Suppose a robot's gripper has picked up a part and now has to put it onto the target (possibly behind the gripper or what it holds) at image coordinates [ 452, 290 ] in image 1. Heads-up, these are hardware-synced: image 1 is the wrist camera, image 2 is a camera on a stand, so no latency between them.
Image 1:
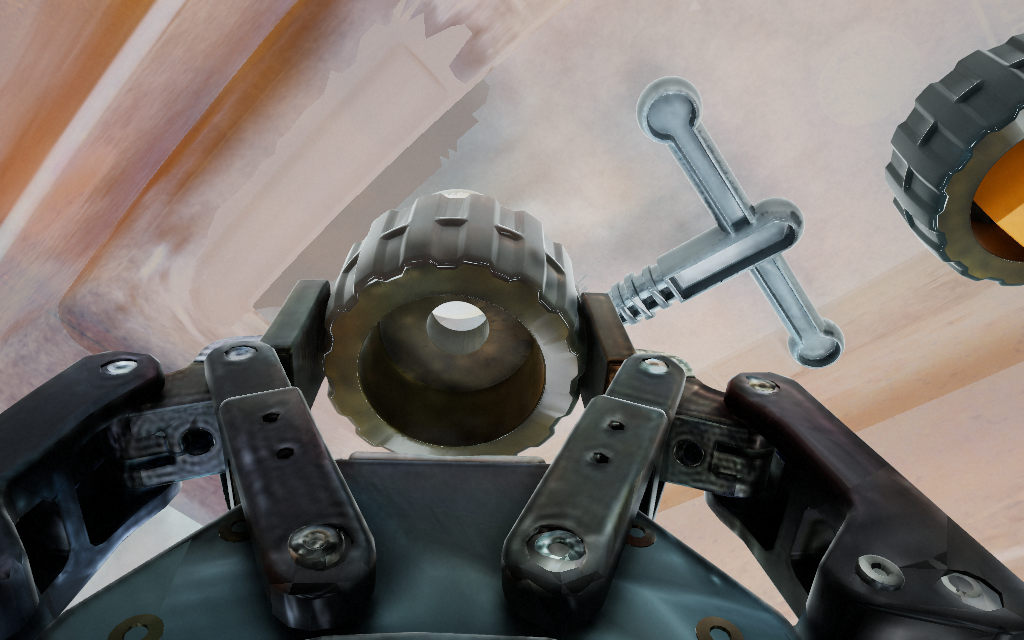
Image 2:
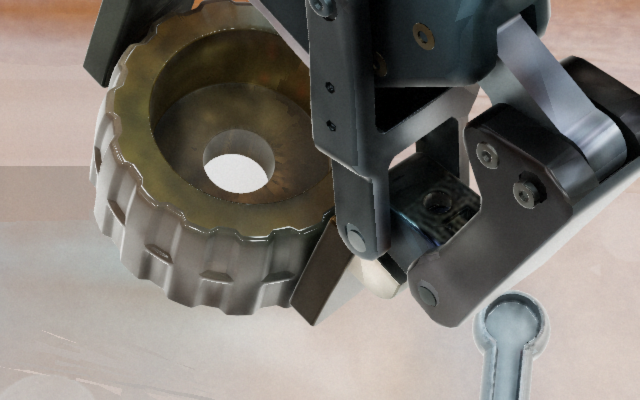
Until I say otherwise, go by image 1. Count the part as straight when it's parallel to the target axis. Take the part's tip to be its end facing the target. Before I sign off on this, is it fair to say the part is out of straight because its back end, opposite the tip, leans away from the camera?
No

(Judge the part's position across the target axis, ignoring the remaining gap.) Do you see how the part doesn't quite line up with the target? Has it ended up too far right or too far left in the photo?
It's ended up too far right.

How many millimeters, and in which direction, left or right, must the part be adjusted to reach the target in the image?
2.6 mm, left
